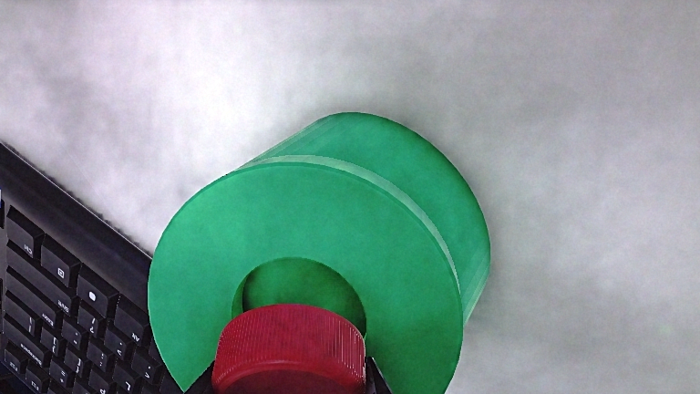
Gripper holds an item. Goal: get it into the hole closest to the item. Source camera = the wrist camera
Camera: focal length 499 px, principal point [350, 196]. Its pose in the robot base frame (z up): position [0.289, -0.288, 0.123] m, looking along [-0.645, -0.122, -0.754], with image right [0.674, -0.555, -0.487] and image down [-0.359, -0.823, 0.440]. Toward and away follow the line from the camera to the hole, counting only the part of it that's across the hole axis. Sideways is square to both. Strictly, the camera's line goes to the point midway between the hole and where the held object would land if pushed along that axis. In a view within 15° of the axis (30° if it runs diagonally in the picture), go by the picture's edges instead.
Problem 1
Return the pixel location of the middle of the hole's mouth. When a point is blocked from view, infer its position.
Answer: [297, 322]
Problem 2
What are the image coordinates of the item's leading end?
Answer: [292, 349]
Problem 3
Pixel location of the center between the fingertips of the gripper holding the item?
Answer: [293, 375]
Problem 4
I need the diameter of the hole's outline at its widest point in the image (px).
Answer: 139 px
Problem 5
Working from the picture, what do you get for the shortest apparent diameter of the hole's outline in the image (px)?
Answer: 122 px
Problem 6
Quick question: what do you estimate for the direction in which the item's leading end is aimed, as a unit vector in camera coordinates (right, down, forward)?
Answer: [-0.01, -0.64, 0.77]
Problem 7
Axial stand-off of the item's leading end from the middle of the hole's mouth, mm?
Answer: 14.4 mm
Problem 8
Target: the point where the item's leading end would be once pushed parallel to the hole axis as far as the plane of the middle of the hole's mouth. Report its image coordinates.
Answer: [308, 317]
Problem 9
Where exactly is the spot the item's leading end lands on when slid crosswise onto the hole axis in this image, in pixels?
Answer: [280, 354]
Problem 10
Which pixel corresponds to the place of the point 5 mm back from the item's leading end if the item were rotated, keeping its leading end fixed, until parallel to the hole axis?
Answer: [286, 362]
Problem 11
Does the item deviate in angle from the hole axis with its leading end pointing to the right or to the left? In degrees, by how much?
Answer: left, 19 degrees
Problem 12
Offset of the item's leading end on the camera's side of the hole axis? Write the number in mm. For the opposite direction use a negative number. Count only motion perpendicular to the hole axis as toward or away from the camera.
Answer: 2.5
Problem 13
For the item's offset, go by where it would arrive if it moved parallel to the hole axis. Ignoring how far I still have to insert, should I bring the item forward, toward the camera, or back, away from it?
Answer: I should bring it back.
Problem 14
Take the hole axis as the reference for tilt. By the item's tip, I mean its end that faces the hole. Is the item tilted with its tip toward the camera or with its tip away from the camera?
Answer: It's tilted 20° with its tip toward the camera.
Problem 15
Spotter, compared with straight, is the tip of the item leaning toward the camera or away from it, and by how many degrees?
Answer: Toward the camera, 20°
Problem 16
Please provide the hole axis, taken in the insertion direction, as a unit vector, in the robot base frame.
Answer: [-0.43, 0.00, -0.90]
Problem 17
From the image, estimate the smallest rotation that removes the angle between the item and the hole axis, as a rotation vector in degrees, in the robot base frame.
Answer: [-24, 7, 11]
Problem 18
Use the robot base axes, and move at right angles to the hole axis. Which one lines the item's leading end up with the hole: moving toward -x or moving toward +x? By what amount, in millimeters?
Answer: -x, 2.7 mm
